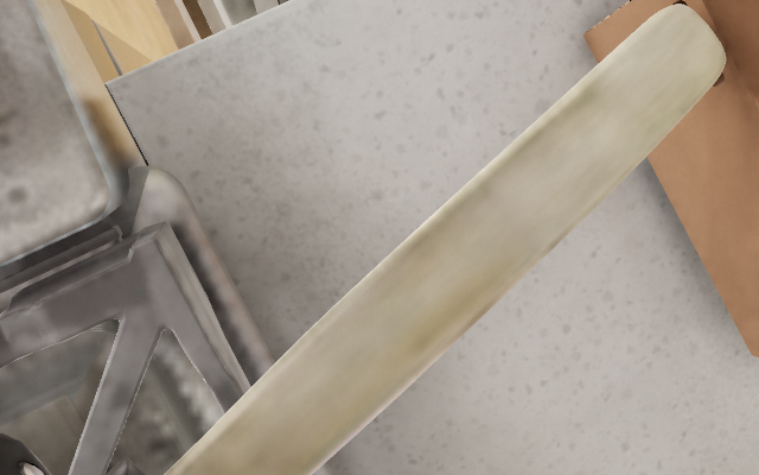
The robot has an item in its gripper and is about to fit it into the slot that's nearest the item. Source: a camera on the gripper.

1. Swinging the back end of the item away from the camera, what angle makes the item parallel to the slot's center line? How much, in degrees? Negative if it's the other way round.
10

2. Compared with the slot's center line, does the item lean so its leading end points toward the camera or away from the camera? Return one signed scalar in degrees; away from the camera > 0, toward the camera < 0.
10

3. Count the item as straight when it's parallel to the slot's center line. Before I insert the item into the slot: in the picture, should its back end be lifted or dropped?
Lifted

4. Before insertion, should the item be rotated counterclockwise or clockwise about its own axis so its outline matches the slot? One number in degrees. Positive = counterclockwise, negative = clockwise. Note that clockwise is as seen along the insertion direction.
-1

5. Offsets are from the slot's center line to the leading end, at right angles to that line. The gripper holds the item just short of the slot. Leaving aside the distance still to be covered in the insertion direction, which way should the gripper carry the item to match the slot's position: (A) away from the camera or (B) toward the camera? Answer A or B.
A

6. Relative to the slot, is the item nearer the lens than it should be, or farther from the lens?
Nearer
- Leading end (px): (704,28)
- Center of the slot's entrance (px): (697,43)
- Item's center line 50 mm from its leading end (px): (572,156)
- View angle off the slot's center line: 59 degrees
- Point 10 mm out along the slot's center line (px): (666,61)
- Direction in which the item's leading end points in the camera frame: [0.72, -0.66, 0.23]
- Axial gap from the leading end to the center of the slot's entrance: 6 mm
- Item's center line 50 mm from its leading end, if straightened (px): (531,125)
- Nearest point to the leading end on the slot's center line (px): (677,54)
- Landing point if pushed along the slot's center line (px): (726,16)
